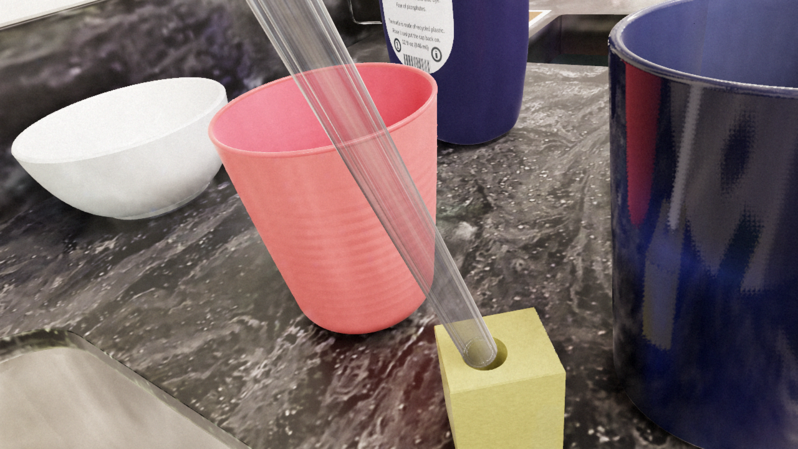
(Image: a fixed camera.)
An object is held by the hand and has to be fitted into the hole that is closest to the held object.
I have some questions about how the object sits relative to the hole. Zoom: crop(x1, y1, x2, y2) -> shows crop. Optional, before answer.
crop(390, 200, 580, 390)
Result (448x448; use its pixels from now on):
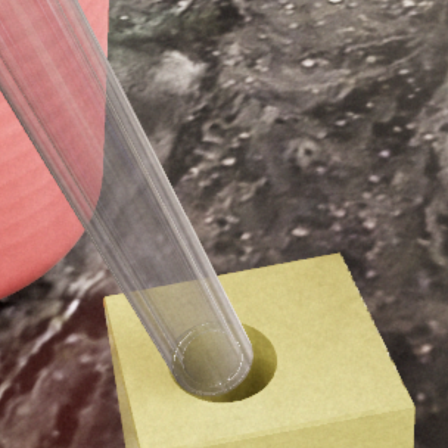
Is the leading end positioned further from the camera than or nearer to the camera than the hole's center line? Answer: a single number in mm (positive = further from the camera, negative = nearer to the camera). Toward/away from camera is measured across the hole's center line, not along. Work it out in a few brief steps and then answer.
Leading end at (211, 358), hole at (221, 360)
Gap along the axis ≈ 1.5 mm
Pushed straight in, it lands at (212, 367)
Its miss has a component of 7.1 px nearer to the camera
Scale that way ≈ 6.81 px/mm
Offset = 7.1 / 6.81 = 1.0 mm
=> -1.0
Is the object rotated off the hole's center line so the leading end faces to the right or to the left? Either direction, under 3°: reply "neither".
right
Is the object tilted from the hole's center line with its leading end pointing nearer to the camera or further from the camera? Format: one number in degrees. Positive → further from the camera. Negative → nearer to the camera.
12
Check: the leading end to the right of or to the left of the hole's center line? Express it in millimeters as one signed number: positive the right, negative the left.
-1.1
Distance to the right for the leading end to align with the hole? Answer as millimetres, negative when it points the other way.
1.1
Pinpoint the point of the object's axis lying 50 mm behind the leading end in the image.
(51, 69)
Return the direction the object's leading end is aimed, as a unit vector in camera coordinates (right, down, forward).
[0.37, 0.65, 0.66]
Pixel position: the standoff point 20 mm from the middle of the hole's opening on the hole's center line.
(210, 226)
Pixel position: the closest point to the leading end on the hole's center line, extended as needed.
(221, 351)
